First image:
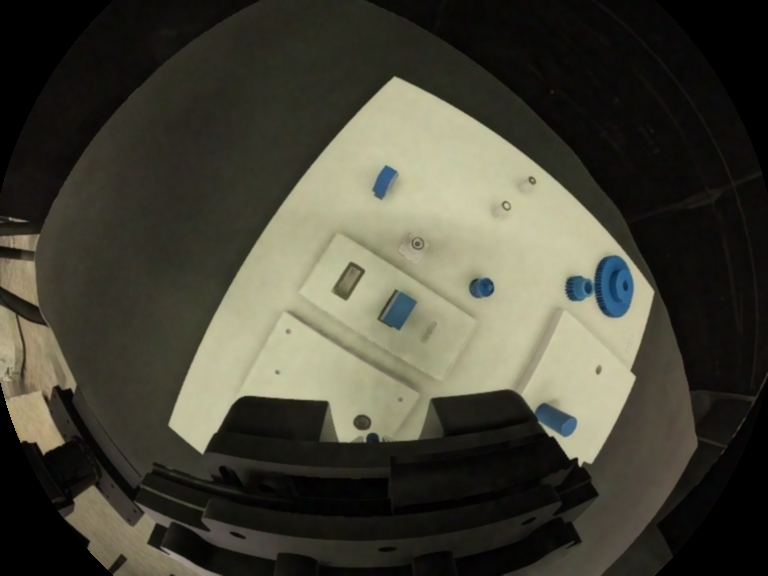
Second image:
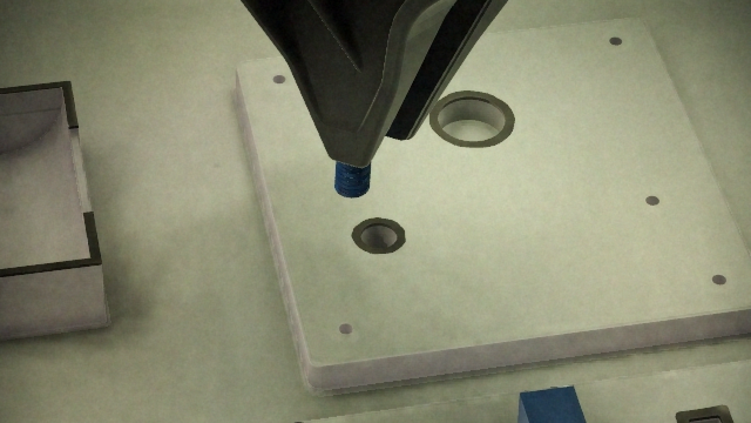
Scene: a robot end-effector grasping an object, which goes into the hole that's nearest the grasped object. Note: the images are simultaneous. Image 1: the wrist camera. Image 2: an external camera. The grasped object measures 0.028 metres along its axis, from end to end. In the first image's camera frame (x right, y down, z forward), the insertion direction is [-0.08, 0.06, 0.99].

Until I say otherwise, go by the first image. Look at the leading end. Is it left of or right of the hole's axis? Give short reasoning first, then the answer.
Leading end at [372, 437], hole at [362, 422]
Gap along the axis ≈ 17.7 mm
Pushed straight in, it lands at [371, 426]
Its miss has a component of 8.9 px right
Scale that way ≈ 1.42 px/mm
Offset = 8.9 / 1.42 = 6.3 mm
Answer: right
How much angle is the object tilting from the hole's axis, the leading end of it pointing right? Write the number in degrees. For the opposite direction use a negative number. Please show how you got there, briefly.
Leading end at [372, 437]
10 mm back along its center line: [373, 444]
If it were straight, that would be at [373, 445]
The difference has a component of 0.2 px left
At about 1.63 px/mm, that's 0.2 / 1.63 = 0.1 mm
Its back end leans asin(0.1 / 10) = 1° that way, so its leading end points right
Answer: 1
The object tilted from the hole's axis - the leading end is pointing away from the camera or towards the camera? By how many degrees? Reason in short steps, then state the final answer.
If it were straight, the object would be seen about 28° from end-on
It's seen about 27° from end-on
Its back end leans 28 - 27 = 1° towards the camera, so its leading end points away from the camera
Answer: away, 1 deg
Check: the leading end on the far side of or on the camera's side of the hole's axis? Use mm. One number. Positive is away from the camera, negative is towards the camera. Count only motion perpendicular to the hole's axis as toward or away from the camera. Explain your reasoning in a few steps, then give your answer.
The first image: leading end at [372, 437], hole at [362, 422]
The second image: leading end at [352, 187], hole at [379, 235]
Let g be the gap along the axis, d the offset away from the first image's camera, and s the offset to the right in the first image
s ≈ 6.3 mm
In the first image it looks 10.3 mm out along the axis: 0.42 g + 0.91 d - 0.03 s = 10.3
In the second image it looks 11.1 mm out along the axis: 0.72 g + 0.47 d - 0.51 s = 11.1
Solving: g = 17.7 mm, d = 3.4 mm
Answer: 3.4
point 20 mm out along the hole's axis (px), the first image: [362, 435]
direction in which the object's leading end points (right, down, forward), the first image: [-0.07, 0.08, 0.99]
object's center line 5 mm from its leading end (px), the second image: [353, 171]
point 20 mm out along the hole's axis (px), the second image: [381, 174]
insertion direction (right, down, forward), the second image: [-0.03, 0.72, 0.69]
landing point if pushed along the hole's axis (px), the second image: [350, 241]
